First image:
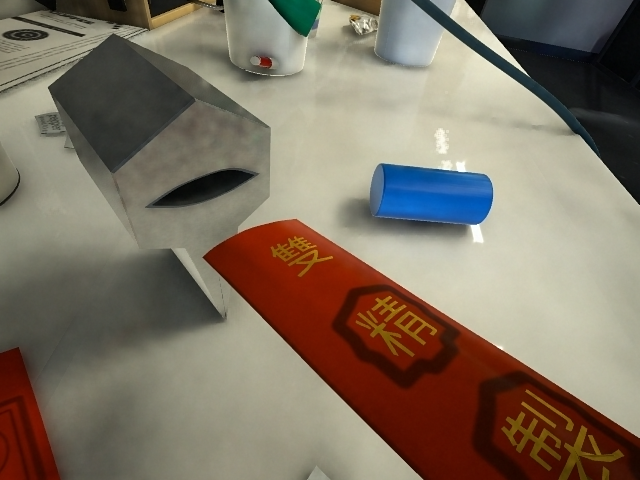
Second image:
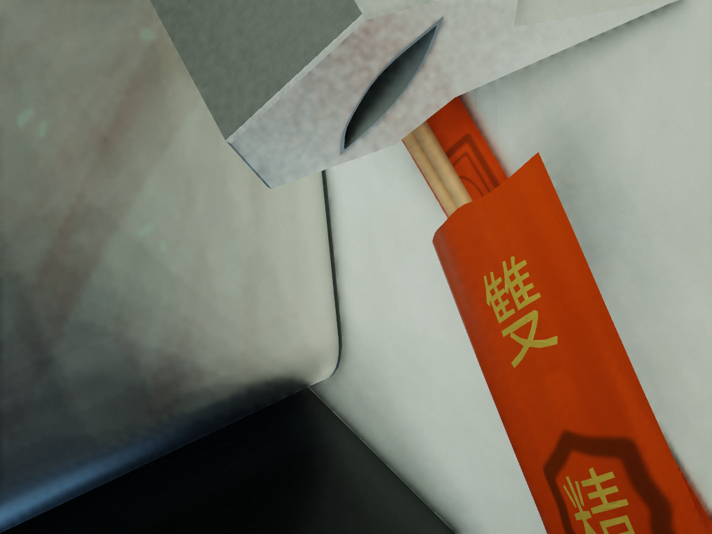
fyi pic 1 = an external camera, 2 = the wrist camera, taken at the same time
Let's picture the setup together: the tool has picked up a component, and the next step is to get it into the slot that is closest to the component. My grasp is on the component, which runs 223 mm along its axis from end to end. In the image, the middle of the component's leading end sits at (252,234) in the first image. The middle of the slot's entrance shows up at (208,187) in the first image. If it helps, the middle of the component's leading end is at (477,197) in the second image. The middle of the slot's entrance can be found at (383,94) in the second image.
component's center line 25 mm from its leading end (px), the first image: (319,287)
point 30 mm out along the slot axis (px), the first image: (274,256)
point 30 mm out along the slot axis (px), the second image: (496,288)
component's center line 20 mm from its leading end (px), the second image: (536,340)
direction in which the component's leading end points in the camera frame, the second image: [-0.33, -0.91, 0.27]
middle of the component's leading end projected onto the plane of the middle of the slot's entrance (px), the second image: (408,81)
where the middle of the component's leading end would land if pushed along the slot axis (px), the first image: (214,196)

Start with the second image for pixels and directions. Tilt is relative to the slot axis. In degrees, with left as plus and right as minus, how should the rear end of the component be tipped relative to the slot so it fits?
-8°

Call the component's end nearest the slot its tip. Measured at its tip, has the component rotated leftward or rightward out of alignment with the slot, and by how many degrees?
Rightward, 8°

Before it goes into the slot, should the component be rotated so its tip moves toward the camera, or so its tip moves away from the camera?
It should be rotated so its tip moves toward the camera.

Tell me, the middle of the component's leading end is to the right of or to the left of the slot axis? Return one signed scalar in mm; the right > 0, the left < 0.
+3.7

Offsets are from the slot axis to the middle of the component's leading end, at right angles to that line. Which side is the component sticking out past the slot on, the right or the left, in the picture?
right

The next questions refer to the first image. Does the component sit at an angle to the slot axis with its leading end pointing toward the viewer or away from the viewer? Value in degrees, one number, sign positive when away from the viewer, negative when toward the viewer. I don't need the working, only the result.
+9
